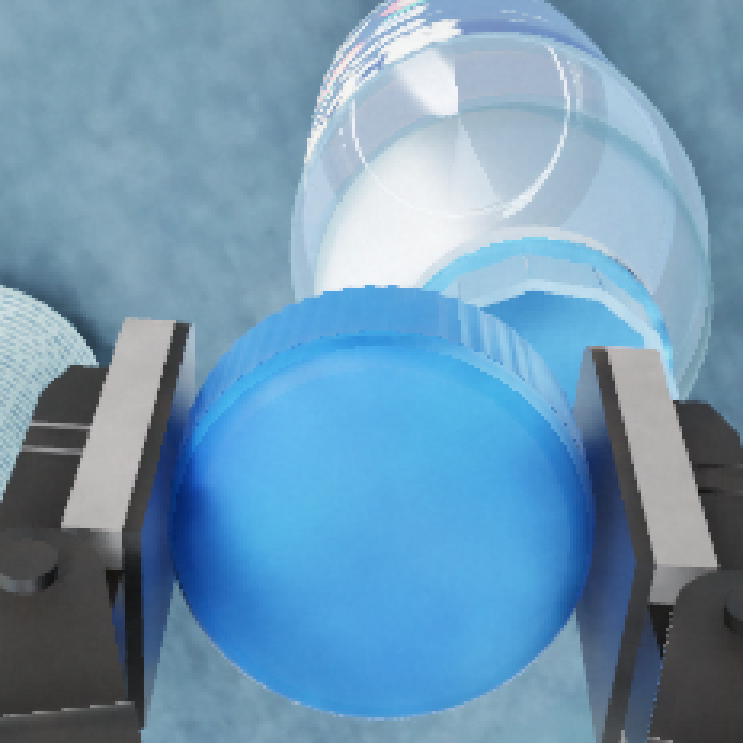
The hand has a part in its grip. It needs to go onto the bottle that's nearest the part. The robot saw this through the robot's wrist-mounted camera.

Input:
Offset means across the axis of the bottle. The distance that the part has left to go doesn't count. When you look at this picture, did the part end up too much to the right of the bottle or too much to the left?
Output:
left
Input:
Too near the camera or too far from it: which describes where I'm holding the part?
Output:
Too near the camera.
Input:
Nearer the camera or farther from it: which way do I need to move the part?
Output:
Farther from it.
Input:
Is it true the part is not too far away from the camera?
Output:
Yes
